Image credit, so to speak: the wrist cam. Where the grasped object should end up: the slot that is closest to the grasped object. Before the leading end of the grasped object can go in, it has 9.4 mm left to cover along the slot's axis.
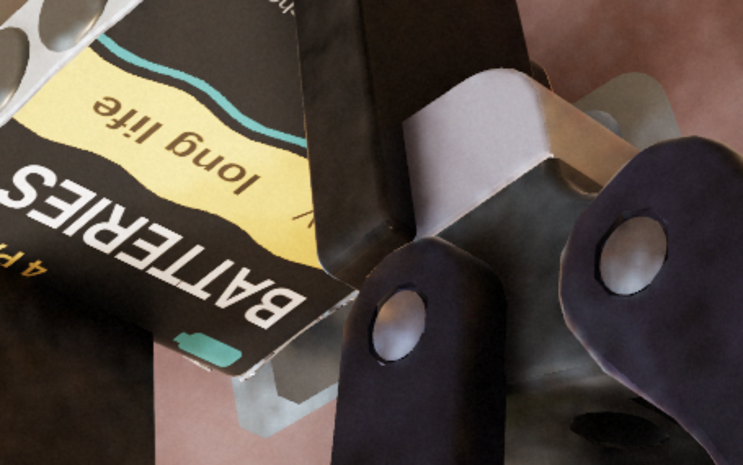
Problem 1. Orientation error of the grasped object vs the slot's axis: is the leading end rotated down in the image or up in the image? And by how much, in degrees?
down, 2°
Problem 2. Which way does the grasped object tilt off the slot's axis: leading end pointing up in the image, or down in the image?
down
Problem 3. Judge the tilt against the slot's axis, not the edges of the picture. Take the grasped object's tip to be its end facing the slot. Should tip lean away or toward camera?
away
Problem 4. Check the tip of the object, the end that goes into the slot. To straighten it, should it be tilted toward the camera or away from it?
Away from it
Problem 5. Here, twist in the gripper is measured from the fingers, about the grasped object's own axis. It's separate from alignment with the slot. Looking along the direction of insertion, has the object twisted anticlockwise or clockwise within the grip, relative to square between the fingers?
anticlockwise
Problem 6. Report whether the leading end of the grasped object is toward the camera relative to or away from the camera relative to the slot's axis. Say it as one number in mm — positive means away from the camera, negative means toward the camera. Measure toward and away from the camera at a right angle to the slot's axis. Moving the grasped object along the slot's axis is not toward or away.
0
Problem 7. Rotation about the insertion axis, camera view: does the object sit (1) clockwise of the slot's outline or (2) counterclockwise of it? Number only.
2
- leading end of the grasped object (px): (382, 228)
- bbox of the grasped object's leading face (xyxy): [221, 65, 564, 382]
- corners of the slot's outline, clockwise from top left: (261, 311), (608, 96), (645, 201), (281, 415)
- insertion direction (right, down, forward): [0.66, 0.40, 0.63]
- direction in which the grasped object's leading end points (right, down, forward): [0.71, 0.46, 0.53]
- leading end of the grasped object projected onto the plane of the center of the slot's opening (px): (443, 257)
